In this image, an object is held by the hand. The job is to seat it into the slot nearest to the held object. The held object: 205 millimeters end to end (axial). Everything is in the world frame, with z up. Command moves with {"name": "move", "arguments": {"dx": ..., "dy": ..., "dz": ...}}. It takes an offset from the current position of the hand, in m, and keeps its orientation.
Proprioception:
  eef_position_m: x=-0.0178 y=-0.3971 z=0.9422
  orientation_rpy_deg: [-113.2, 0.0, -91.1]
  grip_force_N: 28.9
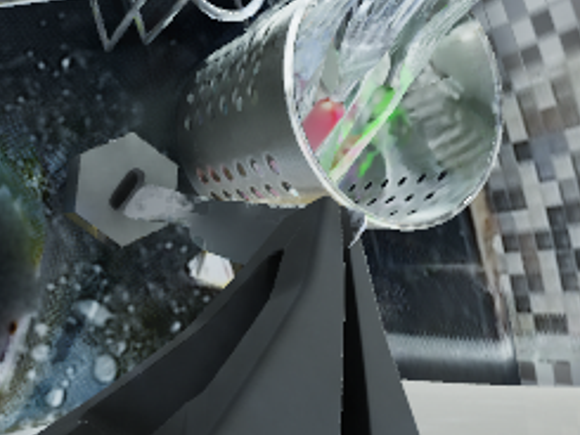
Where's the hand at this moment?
x=-0.0178 y=-0.3971 z=0.9422
